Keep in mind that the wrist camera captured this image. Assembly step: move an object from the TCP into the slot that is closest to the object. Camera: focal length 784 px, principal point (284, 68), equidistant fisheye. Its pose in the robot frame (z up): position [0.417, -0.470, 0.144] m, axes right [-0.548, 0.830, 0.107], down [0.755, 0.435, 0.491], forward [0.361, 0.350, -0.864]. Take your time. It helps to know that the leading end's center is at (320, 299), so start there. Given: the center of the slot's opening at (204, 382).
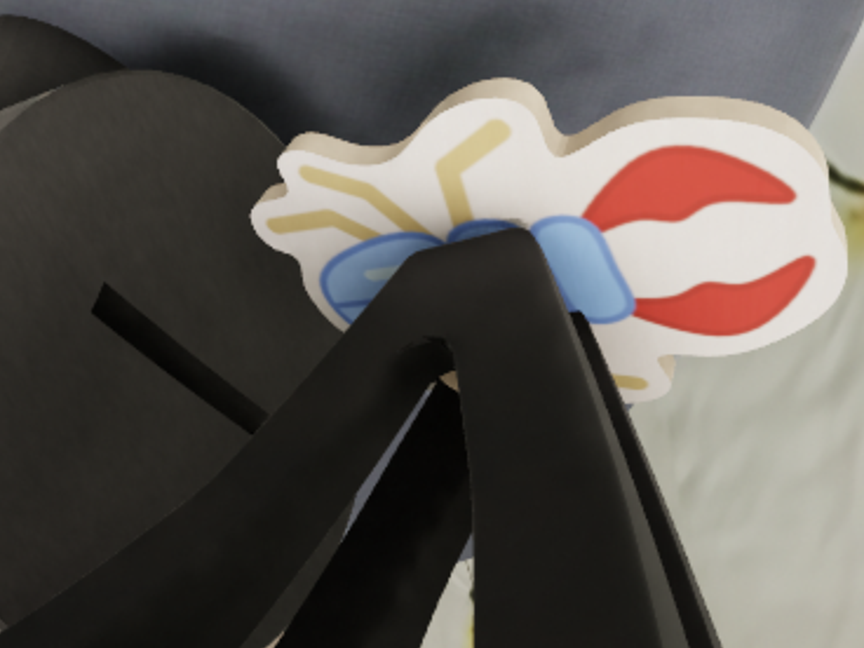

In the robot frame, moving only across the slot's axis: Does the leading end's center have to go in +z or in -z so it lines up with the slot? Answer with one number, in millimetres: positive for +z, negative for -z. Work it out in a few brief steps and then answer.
Move down in the image ≈ 11.4 mm, along [0.55, 0.34, 0.76]
Move away from the camera ≈ 2.9 mm, along [0.13, 0.87, -0.48]
z: 11.4 × 0.76 + 2.9 × -0.48 = 7.3 mm
So: 7.3
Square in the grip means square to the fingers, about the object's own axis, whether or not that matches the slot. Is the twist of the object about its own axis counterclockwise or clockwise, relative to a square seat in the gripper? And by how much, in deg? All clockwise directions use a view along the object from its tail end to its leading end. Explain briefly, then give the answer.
Across its leading end, its midline runs from (249, 206) to (383, 377)
Square in the fingers, that would run from (241, 219) to (389, 364)
So it's rolled about 8° clockwise
So: clockwise, 8°
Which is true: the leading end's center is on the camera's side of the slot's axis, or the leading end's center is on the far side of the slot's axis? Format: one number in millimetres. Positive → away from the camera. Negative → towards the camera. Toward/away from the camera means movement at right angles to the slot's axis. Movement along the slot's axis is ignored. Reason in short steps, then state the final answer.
Leading end at (320, 299), slot at (204, 382)
Gap along the axis ≈ 24.8 mm
Pushed straight in, it lands at (187, 311)
Its miss has a component of 12.9 px towards the camera
Scale that way ≈ 4.39 px/mm
Offset = 12.9 / 4.39 = 2.9 mm
So: -2.9
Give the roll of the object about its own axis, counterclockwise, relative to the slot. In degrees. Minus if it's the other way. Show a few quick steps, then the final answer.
Across its leading end, its midline runs from (249, 206) to (383, 377)
Matched to the slot, that would run from (236, 228) to (391, 356)
So it's rolled about 13° clockwise
So: -13
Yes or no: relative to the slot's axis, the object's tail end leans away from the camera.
no
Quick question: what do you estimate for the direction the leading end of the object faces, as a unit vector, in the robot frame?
[0.83, -0.22, -0.51]
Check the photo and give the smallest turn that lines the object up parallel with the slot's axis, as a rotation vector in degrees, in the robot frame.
[-5, -4, -7]
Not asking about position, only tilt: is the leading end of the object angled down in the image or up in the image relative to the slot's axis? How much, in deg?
0°
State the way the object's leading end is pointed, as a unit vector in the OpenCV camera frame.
[-0.69, 0.28, 0.67]
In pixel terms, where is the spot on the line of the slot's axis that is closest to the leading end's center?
(338, 379)
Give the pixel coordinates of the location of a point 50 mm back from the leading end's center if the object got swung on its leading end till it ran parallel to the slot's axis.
(697, 240)
